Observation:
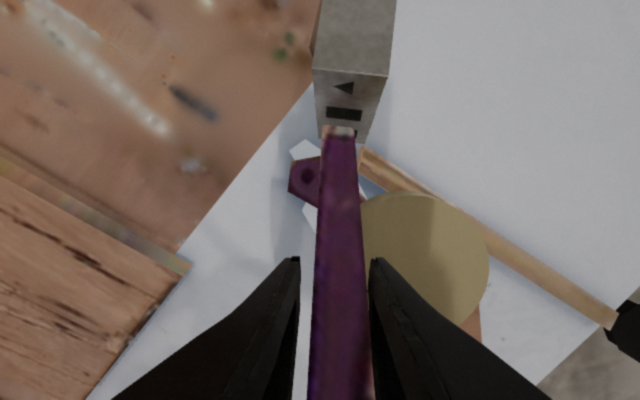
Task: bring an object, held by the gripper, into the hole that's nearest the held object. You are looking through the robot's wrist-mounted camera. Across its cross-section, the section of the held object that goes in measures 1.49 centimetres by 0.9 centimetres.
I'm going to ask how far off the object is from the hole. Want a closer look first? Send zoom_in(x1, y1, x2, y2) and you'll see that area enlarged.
zoom_in(250, 50, 440, 240)
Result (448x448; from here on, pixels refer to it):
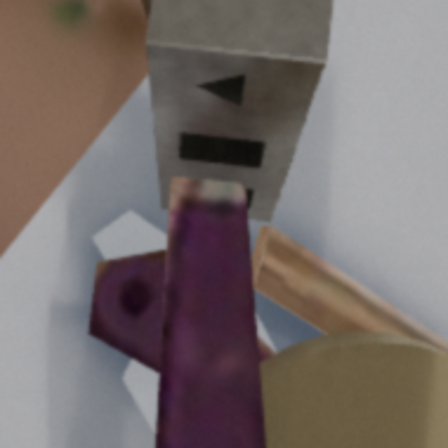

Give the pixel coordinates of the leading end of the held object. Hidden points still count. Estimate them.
(205, 193)

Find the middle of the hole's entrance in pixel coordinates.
(220, 150)

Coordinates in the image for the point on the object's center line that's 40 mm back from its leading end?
(207, 389)

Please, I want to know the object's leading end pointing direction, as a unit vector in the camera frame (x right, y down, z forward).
[0.02, -0.92, 0.39]

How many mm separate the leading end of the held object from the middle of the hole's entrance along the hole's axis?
6.3 mm

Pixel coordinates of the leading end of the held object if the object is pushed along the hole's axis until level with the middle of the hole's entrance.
(210, 163)

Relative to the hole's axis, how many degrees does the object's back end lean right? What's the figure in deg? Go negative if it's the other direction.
7

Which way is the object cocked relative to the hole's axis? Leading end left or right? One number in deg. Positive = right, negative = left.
-7

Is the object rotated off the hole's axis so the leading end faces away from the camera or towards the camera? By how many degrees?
away, 13°

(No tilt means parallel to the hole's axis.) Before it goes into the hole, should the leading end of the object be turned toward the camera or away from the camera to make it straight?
toward

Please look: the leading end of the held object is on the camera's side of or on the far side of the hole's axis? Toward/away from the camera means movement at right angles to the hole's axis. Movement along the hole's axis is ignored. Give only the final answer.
far side

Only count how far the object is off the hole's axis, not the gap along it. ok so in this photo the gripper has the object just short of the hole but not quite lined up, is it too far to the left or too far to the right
too far to the left

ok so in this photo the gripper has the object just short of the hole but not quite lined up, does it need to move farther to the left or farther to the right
farther to the right
